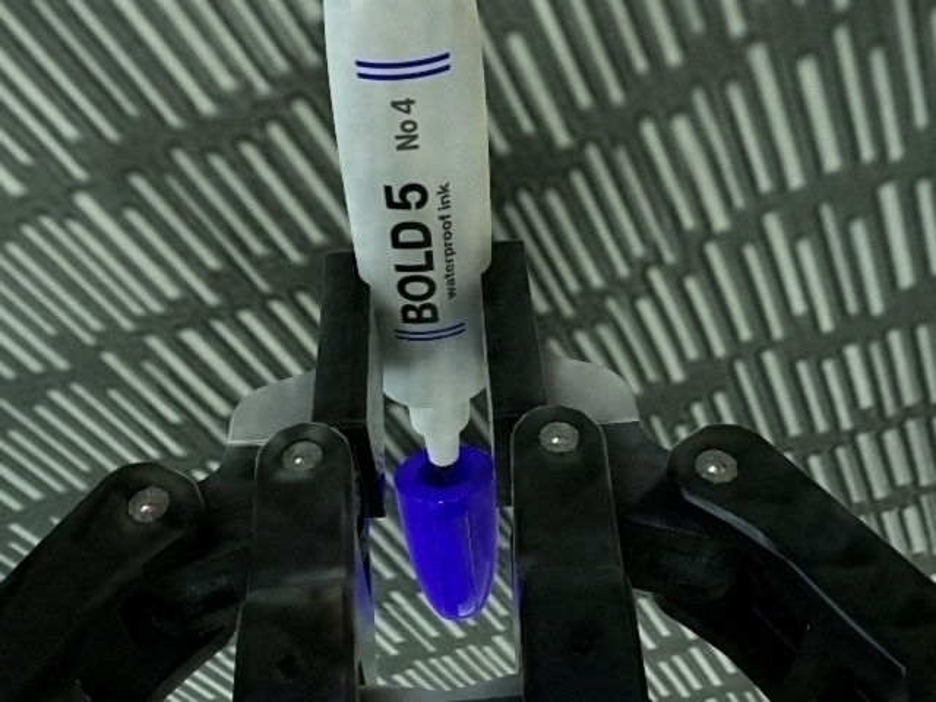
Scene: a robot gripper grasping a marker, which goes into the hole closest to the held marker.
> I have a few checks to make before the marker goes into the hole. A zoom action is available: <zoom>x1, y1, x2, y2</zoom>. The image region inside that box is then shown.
<zoom>330, 360, 550, 580</zoom>
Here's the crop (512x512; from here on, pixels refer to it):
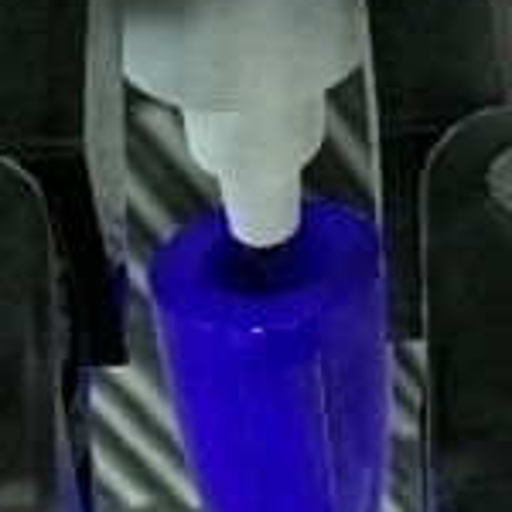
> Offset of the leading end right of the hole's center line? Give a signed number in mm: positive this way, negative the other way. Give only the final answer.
0
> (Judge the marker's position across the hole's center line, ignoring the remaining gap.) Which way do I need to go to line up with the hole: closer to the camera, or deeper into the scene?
Deeper into the scene.
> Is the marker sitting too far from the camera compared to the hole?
No
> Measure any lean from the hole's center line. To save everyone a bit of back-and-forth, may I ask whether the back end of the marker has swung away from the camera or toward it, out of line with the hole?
Toward
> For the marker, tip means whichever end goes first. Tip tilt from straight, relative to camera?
13° away from the camera.
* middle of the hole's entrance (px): [267, 262]
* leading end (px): [268, 264]
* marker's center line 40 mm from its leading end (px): [243, 20]
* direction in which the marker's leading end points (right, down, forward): [0.03, 0.57, 0.82]
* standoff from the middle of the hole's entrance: 4 mm
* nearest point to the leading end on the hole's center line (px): [264, 234]
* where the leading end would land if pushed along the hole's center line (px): [271, 292]
